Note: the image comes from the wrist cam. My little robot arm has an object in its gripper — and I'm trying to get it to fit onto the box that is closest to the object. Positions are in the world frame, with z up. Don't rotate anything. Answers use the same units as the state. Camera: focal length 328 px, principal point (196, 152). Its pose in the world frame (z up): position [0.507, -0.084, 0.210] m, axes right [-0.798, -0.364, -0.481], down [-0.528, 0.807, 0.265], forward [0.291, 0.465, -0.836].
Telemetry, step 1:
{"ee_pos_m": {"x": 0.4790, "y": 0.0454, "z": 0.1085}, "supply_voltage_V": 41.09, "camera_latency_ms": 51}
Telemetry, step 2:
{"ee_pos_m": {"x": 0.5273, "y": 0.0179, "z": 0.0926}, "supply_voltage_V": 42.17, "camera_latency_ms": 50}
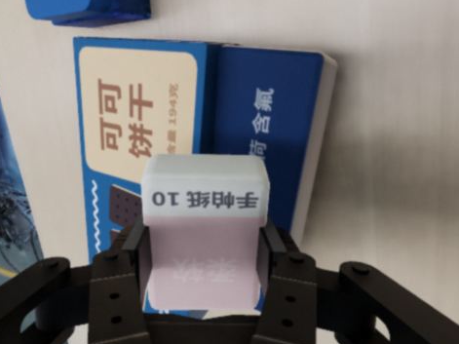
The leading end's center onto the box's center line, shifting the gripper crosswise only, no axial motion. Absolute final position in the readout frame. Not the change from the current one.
{"x": 0.5177, "y": 0.0133, "z": 0.0926}

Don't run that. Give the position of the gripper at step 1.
{"x": 0.4790, "y": 0.0454, "z": 0.1085}

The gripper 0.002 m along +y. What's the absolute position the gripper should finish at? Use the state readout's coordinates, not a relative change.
{"x": 0.5273, "y": 0.0199, "z": 0.0926}
